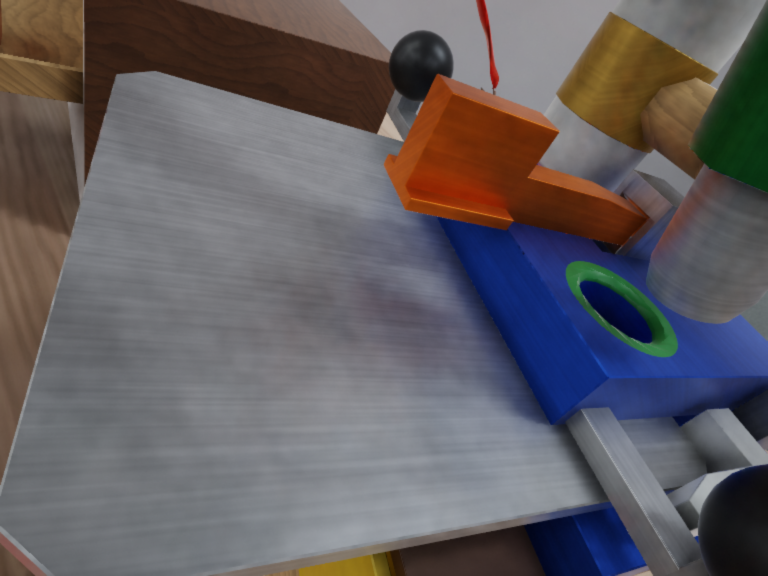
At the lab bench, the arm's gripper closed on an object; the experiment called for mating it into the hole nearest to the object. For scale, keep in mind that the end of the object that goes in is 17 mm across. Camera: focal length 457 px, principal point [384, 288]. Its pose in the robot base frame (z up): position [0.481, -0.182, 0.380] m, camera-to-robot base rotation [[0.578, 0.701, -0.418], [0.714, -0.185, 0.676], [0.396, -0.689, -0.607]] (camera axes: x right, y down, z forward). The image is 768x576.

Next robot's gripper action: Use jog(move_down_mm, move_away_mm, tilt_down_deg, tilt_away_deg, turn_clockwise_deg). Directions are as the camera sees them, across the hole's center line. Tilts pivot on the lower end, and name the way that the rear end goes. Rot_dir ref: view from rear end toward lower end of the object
jog(-6.9, 8.4, 13, 10, 0)

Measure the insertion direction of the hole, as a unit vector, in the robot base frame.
[0.00, 0.00, -1.00]

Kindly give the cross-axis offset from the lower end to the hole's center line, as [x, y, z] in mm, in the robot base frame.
[-7.3, 8.0, 0.0]

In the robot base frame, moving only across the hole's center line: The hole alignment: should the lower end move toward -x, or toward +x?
-x

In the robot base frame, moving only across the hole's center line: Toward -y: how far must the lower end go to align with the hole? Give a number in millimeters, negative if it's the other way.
-8.0

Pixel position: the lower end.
[687, 297]

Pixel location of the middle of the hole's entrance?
[620, 305]

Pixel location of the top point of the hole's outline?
[583, 273]

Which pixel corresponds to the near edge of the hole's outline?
[604, 317]

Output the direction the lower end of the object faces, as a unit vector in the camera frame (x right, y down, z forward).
[-0.13, 0.78, 0.61]

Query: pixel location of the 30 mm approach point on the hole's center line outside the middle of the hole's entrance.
[745, 188]

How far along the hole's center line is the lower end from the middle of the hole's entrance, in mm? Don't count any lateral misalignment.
12.6 mm

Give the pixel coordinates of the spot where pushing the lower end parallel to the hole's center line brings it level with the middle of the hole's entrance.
[635, 341]
